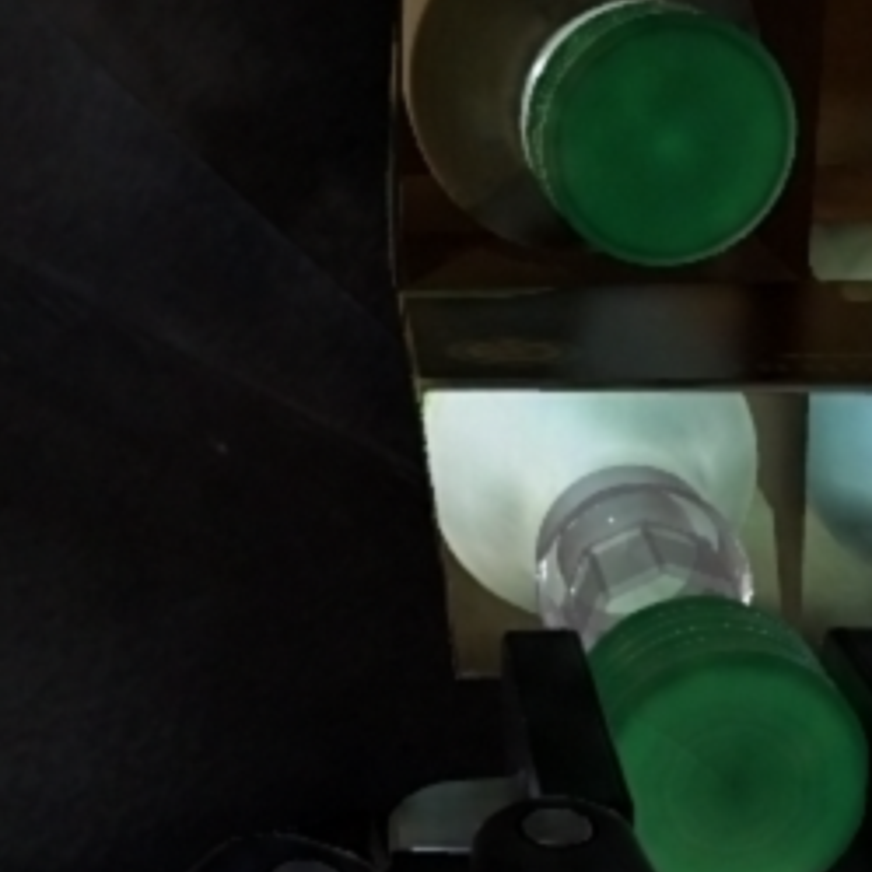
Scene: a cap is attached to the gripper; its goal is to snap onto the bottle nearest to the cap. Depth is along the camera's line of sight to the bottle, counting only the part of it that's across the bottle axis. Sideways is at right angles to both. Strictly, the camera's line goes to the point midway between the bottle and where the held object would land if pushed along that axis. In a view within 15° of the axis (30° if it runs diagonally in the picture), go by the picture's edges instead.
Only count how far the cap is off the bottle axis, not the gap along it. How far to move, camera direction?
3 mm away from the camera.
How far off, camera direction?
3 mm too close to the camera.
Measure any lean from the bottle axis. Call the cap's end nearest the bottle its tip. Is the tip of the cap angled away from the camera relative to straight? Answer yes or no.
yes
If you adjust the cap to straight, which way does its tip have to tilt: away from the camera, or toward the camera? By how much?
Toward the camera, 4 degrees
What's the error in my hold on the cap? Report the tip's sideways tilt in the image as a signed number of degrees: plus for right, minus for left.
-2°
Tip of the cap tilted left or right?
Left
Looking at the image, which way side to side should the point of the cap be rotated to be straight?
Right
